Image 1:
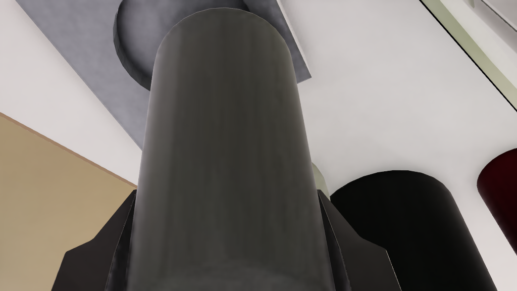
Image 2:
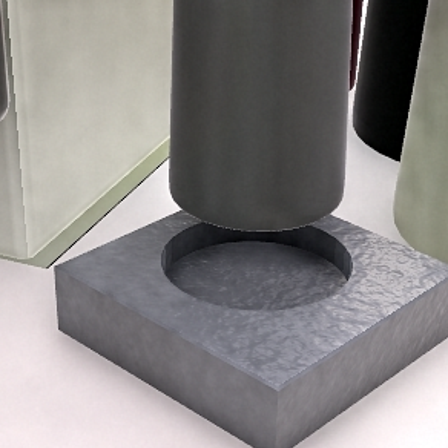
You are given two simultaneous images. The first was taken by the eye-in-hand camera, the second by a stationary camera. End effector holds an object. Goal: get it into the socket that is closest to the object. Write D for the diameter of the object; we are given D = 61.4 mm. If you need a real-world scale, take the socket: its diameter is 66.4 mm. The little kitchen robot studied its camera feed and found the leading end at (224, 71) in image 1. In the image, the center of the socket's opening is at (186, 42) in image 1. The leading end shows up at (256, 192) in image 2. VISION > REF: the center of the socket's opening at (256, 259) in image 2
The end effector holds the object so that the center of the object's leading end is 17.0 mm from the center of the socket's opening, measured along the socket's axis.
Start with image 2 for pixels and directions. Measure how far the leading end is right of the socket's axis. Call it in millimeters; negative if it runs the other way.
-1.1
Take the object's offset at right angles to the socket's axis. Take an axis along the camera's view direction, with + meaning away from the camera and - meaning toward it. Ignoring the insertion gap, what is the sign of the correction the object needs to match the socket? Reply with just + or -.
-
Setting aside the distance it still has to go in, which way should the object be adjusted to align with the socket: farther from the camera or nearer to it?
Nearer
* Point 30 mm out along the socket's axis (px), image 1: (183, 75)
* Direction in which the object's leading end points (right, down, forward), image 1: [-0.07, -0.63, 0.78]
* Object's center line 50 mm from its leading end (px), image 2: (261, 56)
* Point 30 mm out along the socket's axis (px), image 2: (260, 181)
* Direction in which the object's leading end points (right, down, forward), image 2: [-0.03, 0.86, 0.51]
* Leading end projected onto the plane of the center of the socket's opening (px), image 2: (254, 234)
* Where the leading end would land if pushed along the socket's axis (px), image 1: (223, 53)
